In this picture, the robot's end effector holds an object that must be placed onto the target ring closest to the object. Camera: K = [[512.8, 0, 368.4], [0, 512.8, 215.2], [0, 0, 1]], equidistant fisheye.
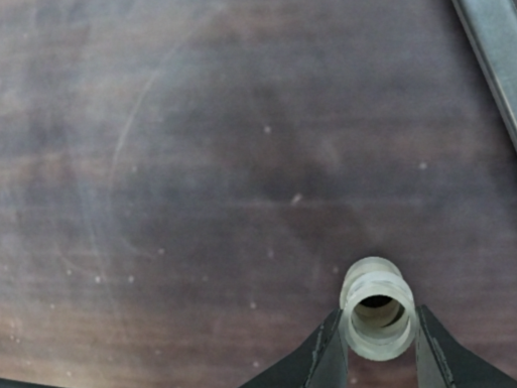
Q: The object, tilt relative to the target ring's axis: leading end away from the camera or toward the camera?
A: away

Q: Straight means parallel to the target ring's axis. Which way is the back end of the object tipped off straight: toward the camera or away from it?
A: The back end is tipped toward the camera.

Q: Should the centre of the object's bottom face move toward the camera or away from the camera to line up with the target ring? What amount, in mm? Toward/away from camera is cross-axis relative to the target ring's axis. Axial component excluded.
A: 0.5 mm toward
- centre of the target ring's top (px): (379, 313)
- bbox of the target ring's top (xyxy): [344, 279, 415, 345]
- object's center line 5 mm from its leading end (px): (379, 321)
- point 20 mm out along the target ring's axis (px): (379, 339)
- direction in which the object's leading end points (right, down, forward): [0.04, -0.02, 1.00]
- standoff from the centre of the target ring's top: 2.2 mm
